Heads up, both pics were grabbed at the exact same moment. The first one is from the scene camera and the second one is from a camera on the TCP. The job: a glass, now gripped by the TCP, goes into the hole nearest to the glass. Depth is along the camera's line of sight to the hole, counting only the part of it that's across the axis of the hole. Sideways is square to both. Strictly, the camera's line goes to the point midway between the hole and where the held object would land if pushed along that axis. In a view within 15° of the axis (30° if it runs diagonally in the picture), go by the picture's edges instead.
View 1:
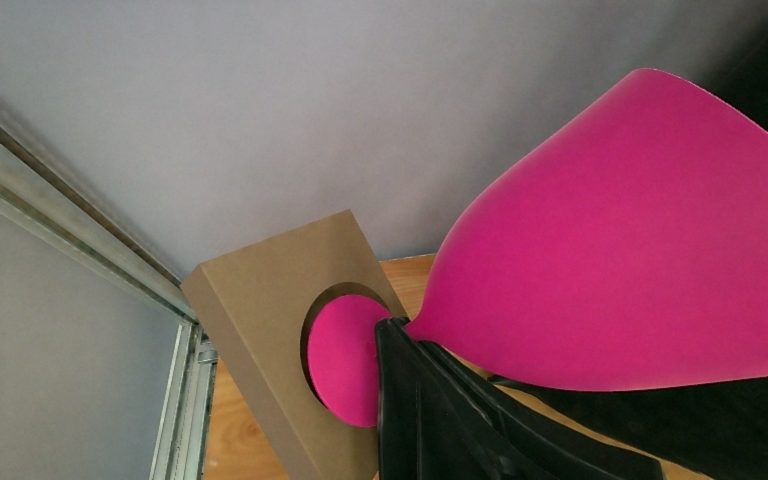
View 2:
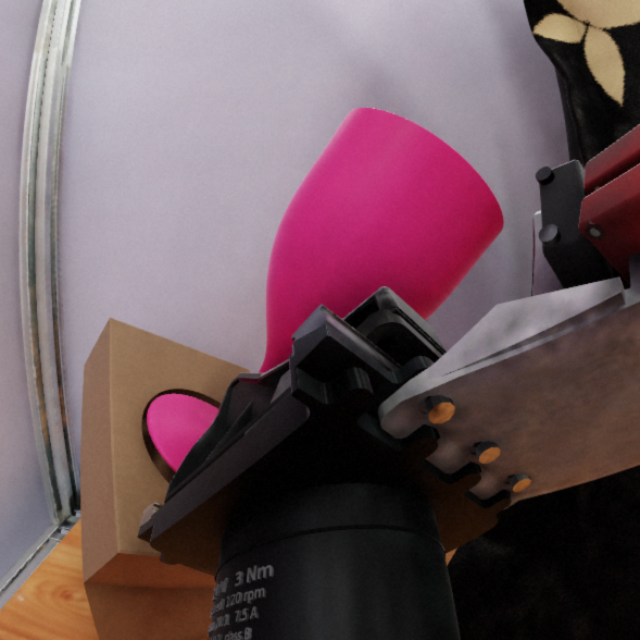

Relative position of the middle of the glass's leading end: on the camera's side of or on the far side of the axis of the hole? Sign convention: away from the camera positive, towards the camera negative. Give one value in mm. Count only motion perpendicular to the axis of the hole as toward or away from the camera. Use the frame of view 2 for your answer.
-7

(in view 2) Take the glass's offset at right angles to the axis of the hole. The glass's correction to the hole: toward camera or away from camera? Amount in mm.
Away from camera, 7 mm.

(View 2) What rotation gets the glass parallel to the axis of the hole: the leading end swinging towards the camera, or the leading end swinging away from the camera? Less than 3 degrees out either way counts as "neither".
Away

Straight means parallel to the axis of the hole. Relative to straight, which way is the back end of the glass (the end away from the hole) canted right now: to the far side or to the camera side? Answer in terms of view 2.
Far side
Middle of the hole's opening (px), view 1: (357, 342)
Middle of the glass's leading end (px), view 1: (363, 353)
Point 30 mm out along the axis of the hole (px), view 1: (389, 336)
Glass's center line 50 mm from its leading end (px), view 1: (420, 328)
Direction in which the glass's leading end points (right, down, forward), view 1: [-0.63, 0.50, 0.59]
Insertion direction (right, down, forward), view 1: [-0.69, 0.35, 0.63]
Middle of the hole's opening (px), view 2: (209, 446)
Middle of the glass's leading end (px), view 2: (211, 447)
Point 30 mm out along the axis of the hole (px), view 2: (243, 412)
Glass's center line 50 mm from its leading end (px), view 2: (271, 373)
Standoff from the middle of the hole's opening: 6 mm
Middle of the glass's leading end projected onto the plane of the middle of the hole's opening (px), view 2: (205, 453)
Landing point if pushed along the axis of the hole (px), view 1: (357, 354)
